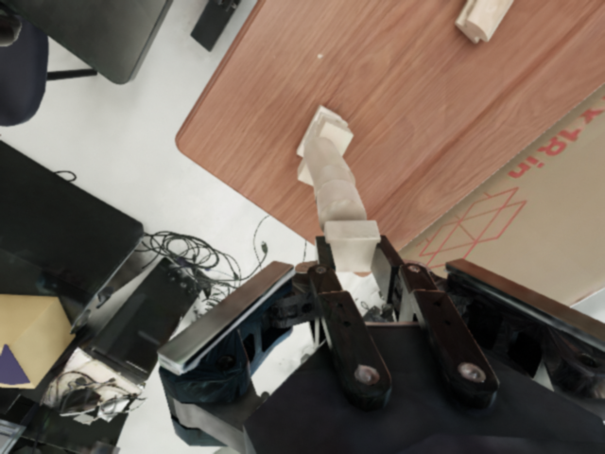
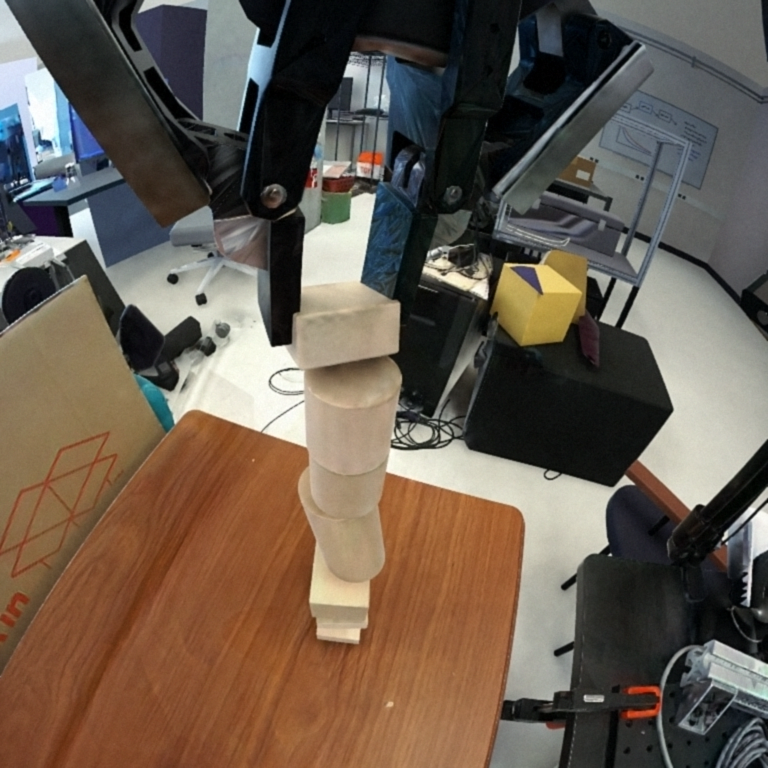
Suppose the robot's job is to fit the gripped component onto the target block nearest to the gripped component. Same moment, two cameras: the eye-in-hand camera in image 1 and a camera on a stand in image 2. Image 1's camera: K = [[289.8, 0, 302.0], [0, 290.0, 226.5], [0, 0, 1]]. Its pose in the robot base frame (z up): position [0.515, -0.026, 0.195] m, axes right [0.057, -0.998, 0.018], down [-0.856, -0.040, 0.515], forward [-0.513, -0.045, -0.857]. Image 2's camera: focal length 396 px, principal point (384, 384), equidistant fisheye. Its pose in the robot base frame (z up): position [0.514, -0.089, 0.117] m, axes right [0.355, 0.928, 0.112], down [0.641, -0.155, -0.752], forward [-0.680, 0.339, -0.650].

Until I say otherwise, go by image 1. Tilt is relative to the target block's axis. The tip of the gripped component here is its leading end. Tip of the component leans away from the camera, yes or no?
No
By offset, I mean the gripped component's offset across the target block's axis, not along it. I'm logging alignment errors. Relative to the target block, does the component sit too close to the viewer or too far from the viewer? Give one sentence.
It sits too far from the viewer.
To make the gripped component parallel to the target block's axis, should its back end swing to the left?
No
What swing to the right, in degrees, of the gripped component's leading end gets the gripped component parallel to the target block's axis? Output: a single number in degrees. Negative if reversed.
-4.7
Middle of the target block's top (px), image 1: (343, 220)
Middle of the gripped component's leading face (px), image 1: (347, 237)
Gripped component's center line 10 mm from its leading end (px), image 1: (349, 250)
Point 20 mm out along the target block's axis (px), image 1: (348, 239)
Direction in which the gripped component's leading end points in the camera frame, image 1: [-0.01, -0.71, 0.70]
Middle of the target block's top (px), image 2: (353, 372)
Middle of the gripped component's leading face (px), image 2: (334, 343)
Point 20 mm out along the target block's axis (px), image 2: (358, 313)
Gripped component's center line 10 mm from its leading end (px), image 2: (333, 311)
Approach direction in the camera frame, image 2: [-0.11, 0.75, 0.65]
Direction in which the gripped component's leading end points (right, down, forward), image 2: [-0.02, 0.89, 0.47]
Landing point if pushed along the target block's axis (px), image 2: (334, 355)
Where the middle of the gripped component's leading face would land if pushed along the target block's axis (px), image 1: (346, 233)
